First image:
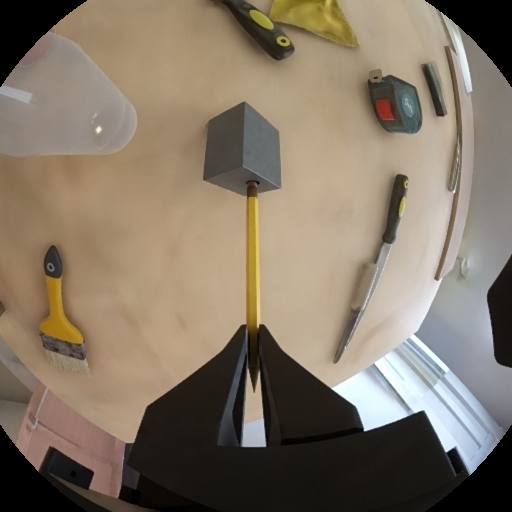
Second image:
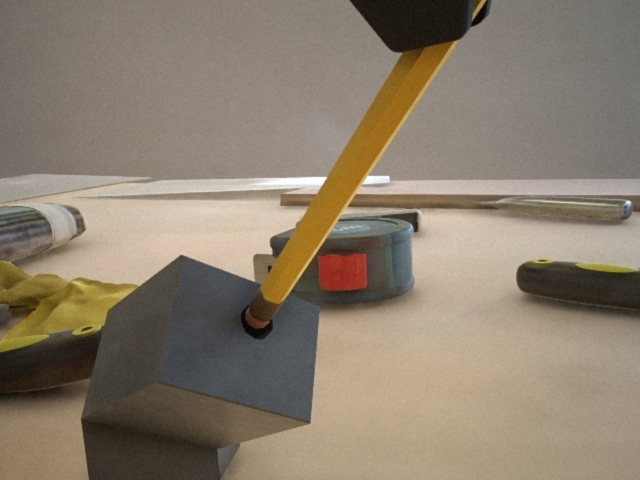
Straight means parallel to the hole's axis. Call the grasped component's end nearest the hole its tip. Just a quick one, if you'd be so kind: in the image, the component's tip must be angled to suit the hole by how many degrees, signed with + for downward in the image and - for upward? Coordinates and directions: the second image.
-17°
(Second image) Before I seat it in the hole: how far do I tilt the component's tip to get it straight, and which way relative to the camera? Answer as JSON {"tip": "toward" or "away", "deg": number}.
{"tip": "toward", "deg": 4}
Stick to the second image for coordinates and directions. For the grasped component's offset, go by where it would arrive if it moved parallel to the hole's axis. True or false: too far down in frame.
False
